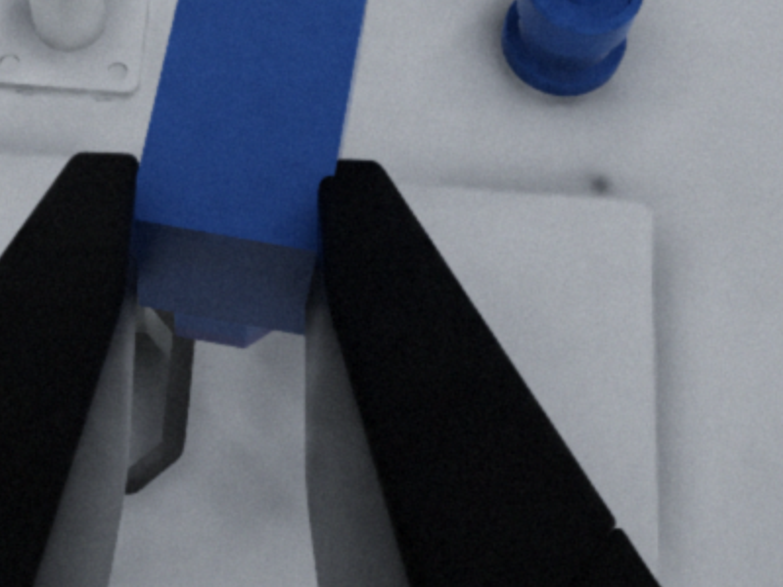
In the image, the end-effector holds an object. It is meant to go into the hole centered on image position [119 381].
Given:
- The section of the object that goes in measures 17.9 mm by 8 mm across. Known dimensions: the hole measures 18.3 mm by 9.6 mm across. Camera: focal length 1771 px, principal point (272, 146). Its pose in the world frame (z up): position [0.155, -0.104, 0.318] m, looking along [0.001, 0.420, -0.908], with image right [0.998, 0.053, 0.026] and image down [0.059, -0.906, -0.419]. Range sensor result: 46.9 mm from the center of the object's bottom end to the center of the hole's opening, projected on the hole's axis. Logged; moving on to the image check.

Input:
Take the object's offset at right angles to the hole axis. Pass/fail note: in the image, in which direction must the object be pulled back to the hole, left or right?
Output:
Left
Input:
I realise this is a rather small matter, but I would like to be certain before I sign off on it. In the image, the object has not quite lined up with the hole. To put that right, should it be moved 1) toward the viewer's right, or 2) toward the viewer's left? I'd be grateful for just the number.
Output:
2
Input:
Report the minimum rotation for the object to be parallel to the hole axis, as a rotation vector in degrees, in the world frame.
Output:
[-1, 0, 0]
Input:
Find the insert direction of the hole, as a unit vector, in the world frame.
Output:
[0.00, 0.00, -1.00]
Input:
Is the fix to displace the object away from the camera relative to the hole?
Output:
Yes
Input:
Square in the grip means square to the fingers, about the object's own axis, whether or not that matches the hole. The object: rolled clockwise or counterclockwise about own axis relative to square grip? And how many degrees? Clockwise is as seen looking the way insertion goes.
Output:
Clockwise, 10°
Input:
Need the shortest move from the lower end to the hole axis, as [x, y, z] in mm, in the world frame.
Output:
[-12.7, 2.2, 0.0]
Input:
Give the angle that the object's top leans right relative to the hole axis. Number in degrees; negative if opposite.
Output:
0
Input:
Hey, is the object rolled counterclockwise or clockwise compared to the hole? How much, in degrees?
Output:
Clockwise, 8°
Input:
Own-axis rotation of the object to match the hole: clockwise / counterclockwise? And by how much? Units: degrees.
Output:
Counterclockwise, 8°
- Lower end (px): (249, 236)
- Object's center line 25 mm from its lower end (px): (255, 97)
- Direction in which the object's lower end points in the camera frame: [-0.03, 0.40, 0.92]
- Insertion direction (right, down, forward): [-0.03, 0.42, 0.91]
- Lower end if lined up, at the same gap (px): (87, 200)
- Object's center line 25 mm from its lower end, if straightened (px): (255, 90)
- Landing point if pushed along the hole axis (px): (243, 409)
